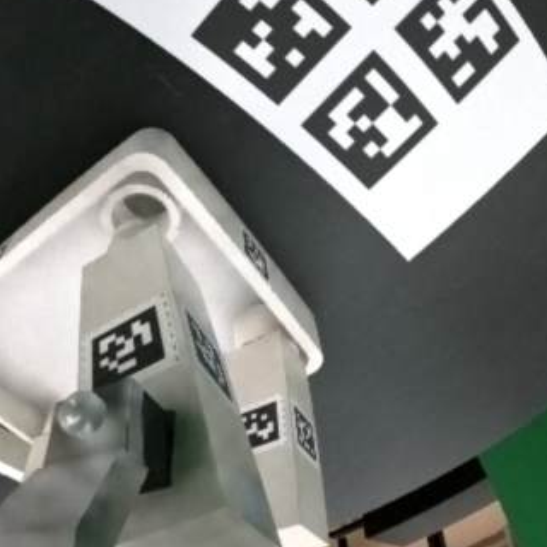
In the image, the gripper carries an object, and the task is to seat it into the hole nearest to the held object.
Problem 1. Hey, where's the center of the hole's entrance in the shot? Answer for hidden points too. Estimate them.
(140, 220)

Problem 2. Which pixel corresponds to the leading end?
(136, 241)

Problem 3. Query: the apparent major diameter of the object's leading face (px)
51 px

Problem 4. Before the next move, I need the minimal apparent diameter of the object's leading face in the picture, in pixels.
44 px

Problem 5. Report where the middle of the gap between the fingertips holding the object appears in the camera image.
(171, 449)

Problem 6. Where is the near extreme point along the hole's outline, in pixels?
(147, 194)

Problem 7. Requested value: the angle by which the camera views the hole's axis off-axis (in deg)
30.6°

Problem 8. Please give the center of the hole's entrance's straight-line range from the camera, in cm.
18.8 cm

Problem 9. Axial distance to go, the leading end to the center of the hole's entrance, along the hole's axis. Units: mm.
10.7 mm

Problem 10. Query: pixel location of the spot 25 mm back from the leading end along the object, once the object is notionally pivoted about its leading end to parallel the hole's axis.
(126, 278)

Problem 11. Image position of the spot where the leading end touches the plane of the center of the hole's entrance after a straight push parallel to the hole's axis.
(140, 227)

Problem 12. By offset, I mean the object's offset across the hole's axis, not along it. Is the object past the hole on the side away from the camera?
Yes

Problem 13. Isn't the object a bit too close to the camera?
No

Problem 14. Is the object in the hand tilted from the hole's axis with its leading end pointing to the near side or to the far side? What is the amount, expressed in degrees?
Far side, 6.8°

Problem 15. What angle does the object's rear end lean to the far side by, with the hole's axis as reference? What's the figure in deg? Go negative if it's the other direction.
-6.8

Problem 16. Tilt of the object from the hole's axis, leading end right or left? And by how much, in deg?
Left, 11.1°

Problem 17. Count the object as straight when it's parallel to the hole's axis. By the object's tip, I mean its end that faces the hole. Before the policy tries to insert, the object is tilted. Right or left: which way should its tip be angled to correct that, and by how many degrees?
Right, 11.1 degrees
